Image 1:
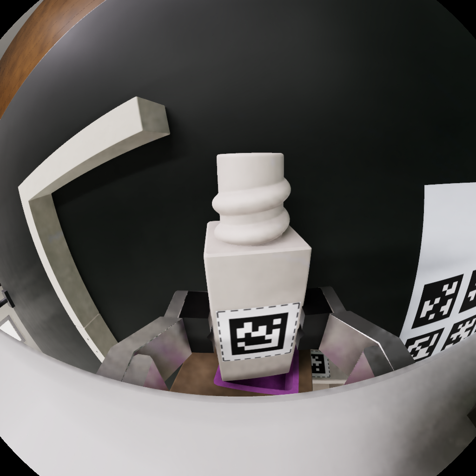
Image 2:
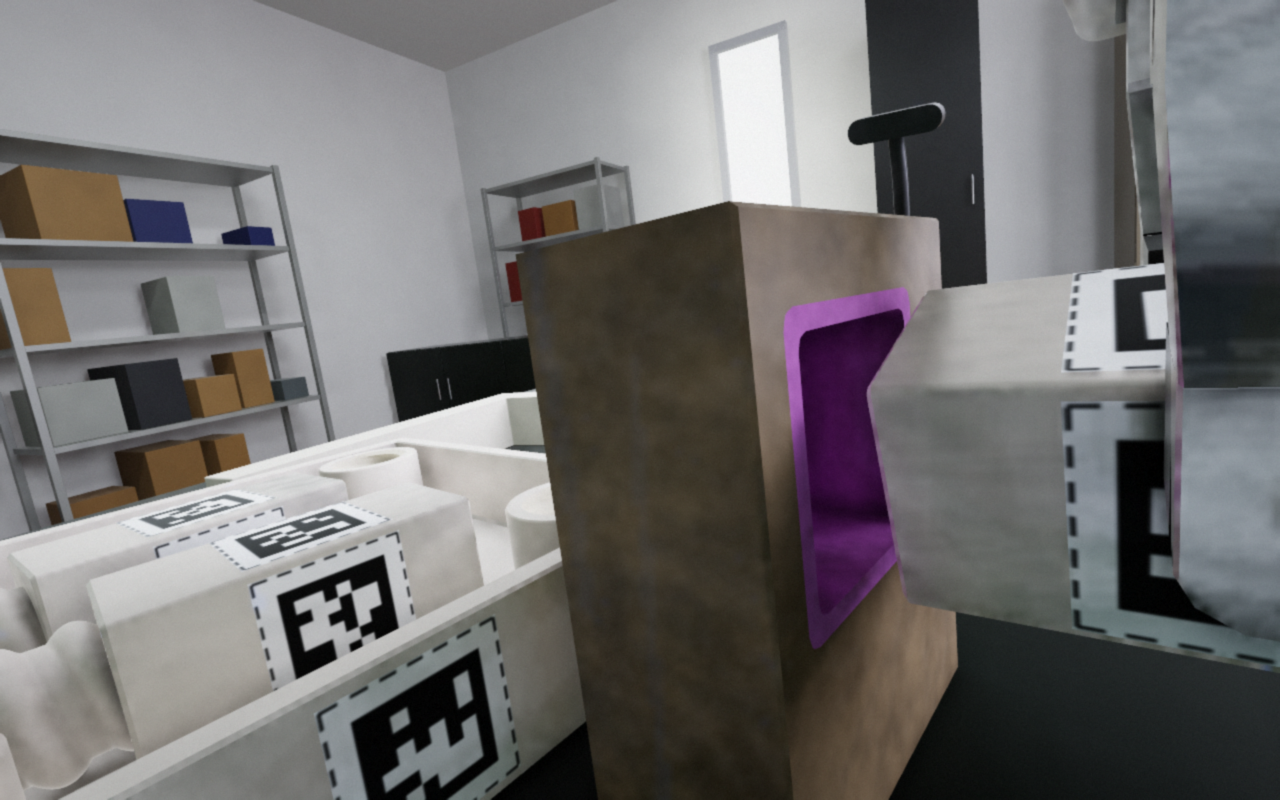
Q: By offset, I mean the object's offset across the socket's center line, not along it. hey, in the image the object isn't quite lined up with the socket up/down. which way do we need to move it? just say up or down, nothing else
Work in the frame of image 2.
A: down

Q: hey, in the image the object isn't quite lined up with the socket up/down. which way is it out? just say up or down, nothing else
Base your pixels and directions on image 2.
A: up

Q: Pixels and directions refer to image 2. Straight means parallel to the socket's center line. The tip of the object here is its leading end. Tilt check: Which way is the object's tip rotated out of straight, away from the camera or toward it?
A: The tip is rotated 4° toward the camera.

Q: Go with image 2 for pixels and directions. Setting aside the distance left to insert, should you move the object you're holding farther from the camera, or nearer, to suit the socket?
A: Nearer

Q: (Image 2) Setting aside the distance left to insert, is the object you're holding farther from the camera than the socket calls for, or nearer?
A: Farther

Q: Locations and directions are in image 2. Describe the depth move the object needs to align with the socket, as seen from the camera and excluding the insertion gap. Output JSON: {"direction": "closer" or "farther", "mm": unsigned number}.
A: {"direction": "closer", "mm": 4.7}

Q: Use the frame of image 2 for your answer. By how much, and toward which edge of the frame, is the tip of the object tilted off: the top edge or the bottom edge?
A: 2° toward the bottom edge
